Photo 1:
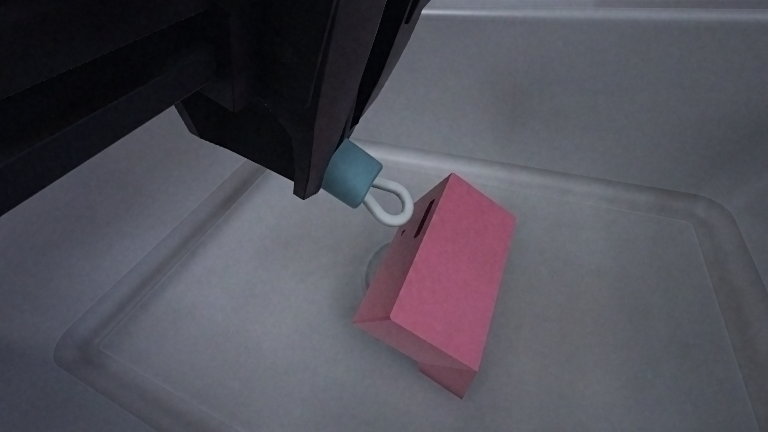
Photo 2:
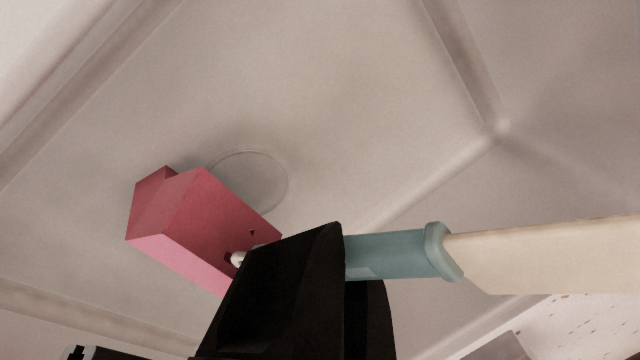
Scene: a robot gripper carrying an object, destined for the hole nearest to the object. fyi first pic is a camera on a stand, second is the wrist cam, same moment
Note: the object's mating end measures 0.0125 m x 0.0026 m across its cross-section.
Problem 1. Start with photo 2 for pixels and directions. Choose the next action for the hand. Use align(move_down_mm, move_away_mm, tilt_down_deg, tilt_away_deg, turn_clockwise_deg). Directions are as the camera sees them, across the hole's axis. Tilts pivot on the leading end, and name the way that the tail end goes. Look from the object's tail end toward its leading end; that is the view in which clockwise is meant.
align(0.1, 4.0, -1, 1, 1)
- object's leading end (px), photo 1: (410, 216)
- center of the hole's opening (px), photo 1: (424, 218)
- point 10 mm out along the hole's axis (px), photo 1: (394, 197)
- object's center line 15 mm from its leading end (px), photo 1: (362, 183)
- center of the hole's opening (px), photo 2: (238, 264)
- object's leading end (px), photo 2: (237, 264)
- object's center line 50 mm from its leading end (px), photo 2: (364, 255)
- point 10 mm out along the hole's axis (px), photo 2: (258, 262)
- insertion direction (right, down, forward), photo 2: [-0.78, 0.19, 0.59]
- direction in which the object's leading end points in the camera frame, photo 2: [-0.78, 0.18, 0.60]
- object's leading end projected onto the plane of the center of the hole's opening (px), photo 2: (229, 264)
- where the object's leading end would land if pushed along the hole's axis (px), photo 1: (423, 225)
